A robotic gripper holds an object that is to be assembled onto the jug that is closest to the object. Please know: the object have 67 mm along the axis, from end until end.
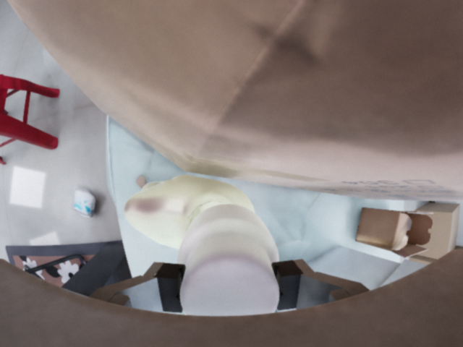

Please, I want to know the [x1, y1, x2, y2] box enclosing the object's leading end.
[185, 203, 268, 279]
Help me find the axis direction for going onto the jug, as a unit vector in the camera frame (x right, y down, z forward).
[-0.26, 0.05, 0.96]
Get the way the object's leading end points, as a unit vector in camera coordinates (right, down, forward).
[-0.03, 0.00, 1.00]
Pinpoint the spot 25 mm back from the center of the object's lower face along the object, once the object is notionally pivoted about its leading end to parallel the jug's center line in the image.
[238, 256]
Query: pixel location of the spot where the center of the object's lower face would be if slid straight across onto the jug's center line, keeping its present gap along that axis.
[226, 243]
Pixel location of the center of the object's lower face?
[227, 244]
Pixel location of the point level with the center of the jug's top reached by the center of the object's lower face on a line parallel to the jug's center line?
[216, 231]
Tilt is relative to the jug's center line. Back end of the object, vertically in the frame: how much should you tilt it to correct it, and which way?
3°, up
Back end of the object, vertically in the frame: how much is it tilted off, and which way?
3°, down
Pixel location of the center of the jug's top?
[215, 230]
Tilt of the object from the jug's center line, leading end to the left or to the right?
right
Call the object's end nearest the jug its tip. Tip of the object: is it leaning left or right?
Right.
